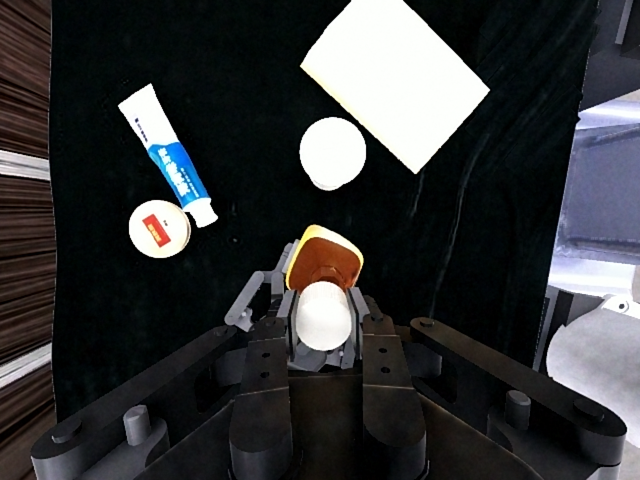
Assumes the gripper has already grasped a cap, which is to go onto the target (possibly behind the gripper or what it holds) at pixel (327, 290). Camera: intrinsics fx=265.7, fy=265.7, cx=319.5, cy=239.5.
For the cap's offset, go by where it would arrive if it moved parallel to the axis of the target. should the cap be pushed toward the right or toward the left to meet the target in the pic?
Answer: toward the right

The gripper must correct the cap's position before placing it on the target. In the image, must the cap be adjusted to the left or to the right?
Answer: To the right

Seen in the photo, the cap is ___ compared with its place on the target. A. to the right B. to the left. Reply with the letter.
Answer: B

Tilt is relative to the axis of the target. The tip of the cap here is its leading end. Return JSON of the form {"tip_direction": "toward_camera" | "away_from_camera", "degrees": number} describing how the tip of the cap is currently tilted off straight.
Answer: {"tip_direction": "toward_camera", "degrees": 4}

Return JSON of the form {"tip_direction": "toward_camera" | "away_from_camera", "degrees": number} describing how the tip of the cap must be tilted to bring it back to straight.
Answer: {"tip_direction": "away_from_camera", "degrees": 4}

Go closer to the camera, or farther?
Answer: Closer.

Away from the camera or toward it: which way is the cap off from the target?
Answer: away
